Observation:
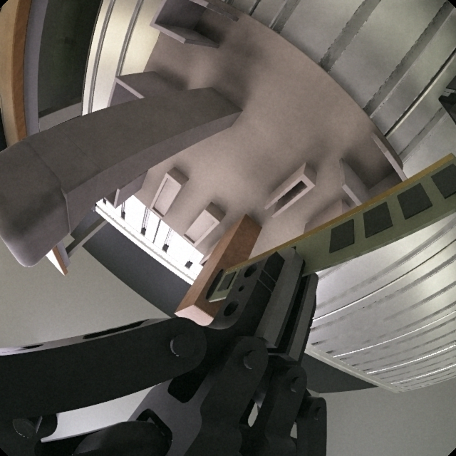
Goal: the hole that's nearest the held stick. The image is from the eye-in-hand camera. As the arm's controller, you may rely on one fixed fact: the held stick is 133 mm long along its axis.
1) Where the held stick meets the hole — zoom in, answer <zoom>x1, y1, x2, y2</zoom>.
<zoom>150, 180, 360, 390</zoom>
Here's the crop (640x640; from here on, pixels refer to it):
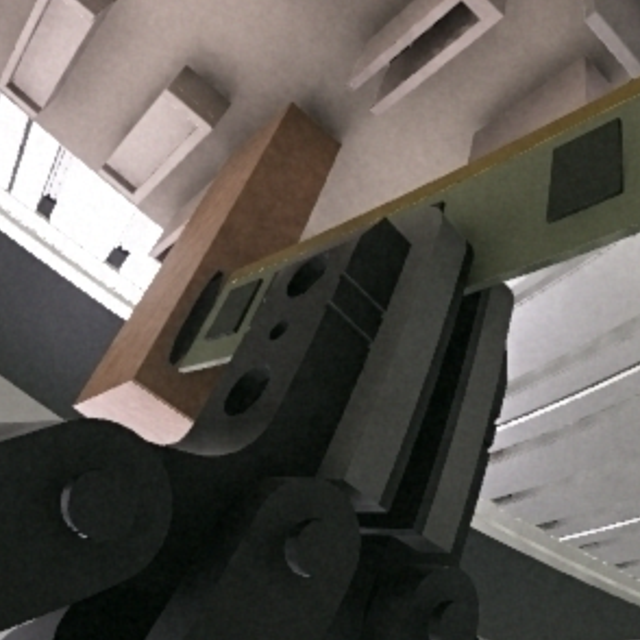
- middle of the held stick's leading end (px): (208, 320)
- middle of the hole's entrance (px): (197, 315)
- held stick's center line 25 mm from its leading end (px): (287, 292)
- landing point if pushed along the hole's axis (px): (189, 331)
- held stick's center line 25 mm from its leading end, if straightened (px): (281, 280)
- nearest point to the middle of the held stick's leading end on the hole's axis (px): (217, 304)

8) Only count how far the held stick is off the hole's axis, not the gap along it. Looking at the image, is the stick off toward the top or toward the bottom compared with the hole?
It's off toward the bottom of the image.

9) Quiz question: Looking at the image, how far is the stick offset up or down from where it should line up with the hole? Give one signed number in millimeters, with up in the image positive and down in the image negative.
-2 mm

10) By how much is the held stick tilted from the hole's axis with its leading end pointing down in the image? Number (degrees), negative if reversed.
-5.5

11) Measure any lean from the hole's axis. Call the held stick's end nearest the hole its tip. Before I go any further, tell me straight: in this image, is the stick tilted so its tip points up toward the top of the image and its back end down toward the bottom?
Yes

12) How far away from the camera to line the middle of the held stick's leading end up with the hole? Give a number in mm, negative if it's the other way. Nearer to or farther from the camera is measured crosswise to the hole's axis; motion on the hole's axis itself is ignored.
4
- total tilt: 5.5°
